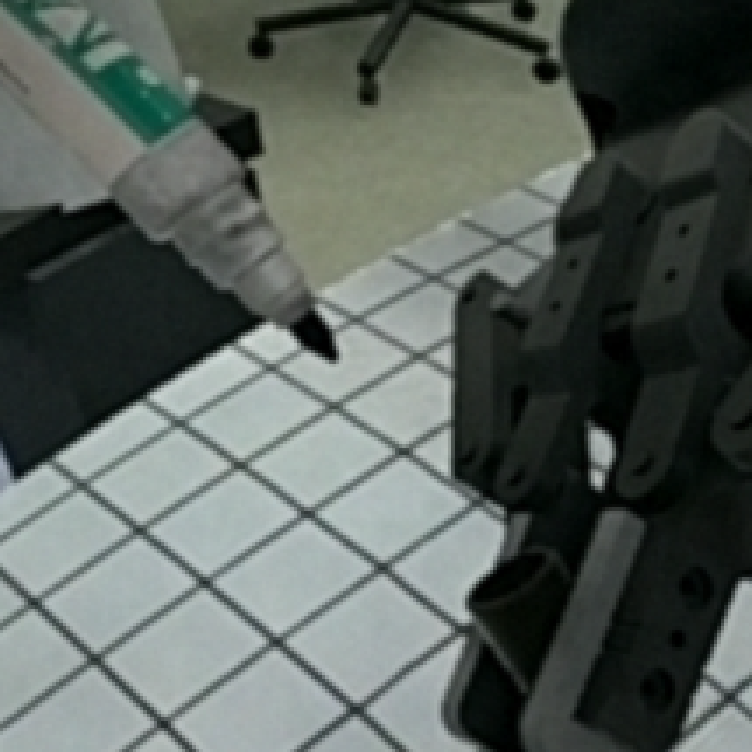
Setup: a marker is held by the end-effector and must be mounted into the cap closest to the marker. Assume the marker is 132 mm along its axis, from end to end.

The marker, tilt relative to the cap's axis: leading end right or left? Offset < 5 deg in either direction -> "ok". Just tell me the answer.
ok
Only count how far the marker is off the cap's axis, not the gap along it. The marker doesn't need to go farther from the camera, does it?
Yes, it does.
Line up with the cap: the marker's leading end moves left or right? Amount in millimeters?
right, 2 mm
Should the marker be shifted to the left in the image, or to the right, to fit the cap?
It should be shifted to the right.
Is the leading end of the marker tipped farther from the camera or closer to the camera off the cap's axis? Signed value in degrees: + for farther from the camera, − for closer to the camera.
-1.9
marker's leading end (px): (336, 361)
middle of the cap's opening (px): (508, 577)
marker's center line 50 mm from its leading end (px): (86, 88)
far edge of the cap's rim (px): (500, 565)
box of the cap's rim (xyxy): [471, 551, 545, 604]
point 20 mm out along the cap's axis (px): (431, 466)
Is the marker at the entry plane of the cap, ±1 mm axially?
no
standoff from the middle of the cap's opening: 40 mm
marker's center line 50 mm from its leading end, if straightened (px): (91, 81)
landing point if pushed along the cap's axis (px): (501, 589)
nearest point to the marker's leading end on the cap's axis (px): (346, 352)
